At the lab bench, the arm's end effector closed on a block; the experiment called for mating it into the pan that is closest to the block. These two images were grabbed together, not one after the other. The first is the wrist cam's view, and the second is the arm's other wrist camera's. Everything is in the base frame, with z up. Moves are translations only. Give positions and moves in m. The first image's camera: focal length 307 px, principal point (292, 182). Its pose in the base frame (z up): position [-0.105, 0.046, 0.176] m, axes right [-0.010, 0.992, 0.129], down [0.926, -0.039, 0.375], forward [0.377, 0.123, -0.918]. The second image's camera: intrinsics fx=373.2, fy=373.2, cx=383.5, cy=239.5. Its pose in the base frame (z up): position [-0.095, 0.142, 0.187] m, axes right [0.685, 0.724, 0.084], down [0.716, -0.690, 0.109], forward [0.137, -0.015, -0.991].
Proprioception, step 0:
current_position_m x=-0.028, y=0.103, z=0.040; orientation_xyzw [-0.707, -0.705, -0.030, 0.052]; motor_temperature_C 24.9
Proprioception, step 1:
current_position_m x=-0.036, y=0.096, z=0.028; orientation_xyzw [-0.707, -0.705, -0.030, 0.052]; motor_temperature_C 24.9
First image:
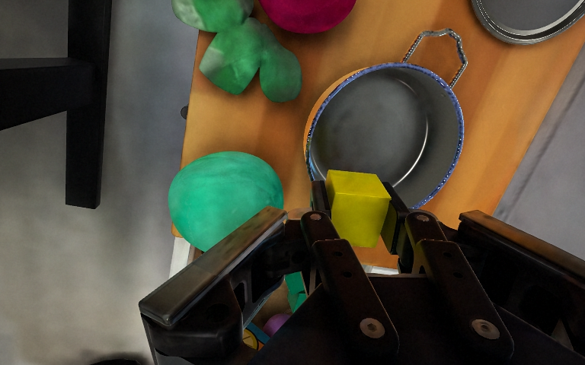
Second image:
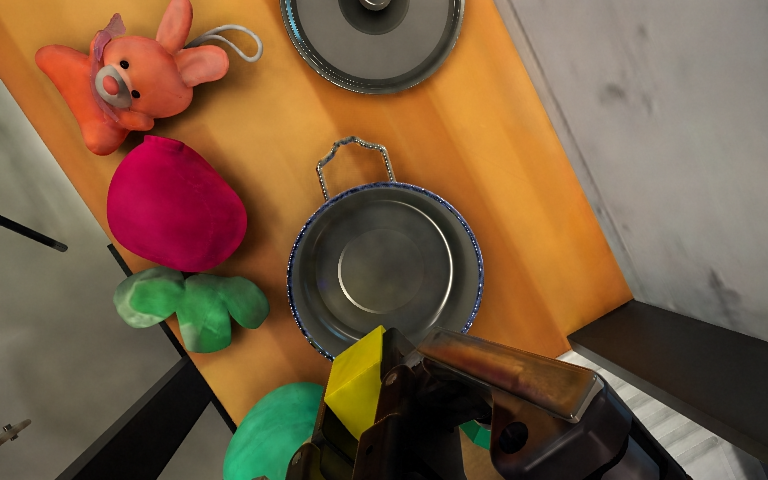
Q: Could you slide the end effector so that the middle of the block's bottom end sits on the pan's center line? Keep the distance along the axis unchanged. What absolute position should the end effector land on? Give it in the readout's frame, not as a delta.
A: x=-0.056, y=0.125, z=0.028
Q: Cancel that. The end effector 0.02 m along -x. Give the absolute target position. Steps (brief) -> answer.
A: Now at x=-0.036, y=0.096, z=0.028
Move by x=-0.020, y=0.000, z=0.000
x: -0.036 - 0.020 = -0.056
y: 0.096 + 0.000 = 0.096
z: 0.028 + 0.000 = 0.028
So: x=-0.056, y=0.096, z=0.028
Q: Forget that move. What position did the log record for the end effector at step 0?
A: x=-0.028, y=0.103, z=0.040
